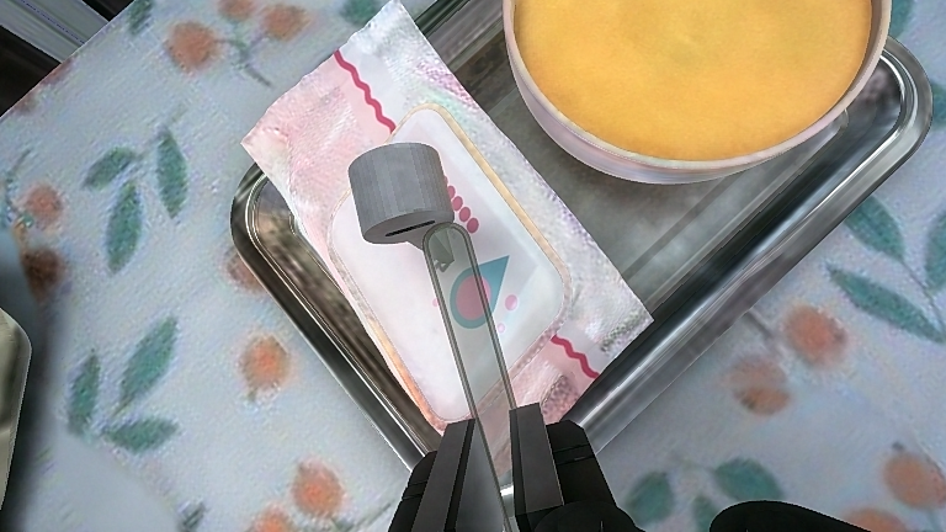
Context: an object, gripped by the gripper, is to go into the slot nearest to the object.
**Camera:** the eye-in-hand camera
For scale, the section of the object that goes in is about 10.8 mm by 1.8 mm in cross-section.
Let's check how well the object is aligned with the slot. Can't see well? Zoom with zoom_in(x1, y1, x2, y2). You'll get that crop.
zoom_in(320, 160, 530, 370)
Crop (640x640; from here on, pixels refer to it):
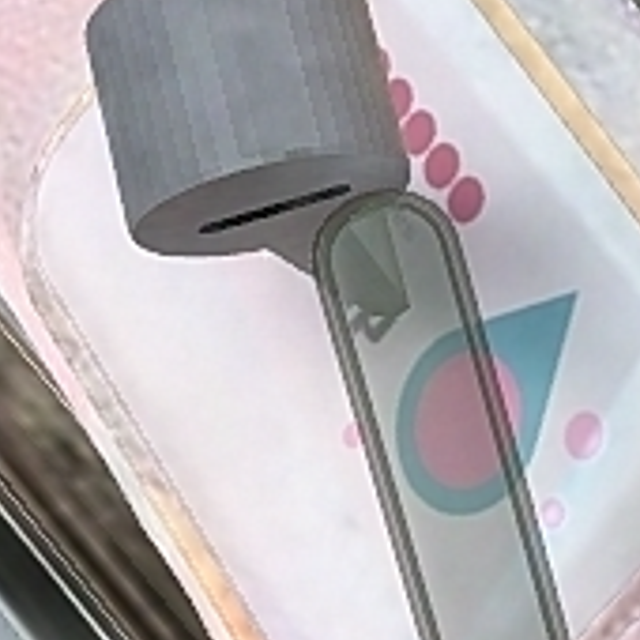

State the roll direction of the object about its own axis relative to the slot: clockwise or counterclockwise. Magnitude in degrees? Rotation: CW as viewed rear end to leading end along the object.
clockwise, 15°

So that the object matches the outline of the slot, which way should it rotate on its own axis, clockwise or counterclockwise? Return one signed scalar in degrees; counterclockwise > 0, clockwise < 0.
15

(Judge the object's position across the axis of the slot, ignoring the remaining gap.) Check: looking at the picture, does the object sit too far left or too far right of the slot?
Too far right

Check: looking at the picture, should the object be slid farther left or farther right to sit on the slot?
Farther left

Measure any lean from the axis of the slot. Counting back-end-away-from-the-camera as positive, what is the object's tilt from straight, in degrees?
10 degrees

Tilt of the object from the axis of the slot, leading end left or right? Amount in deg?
left, 1°
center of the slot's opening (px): (274, 209)
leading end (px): (368, 191)
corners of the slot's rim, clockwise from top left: (193, 228), (347, 182), (354, 191), (204, 235)
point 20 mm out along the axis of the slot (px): (342, 481)
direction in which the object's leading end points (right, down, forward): [-0.27, -0.96, -0.01]
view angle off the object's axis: 84°

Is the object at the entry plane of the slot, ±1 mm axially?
yes
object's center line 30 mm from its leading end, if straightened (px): (477, 607)
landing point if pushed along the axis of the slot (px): (366, 185)
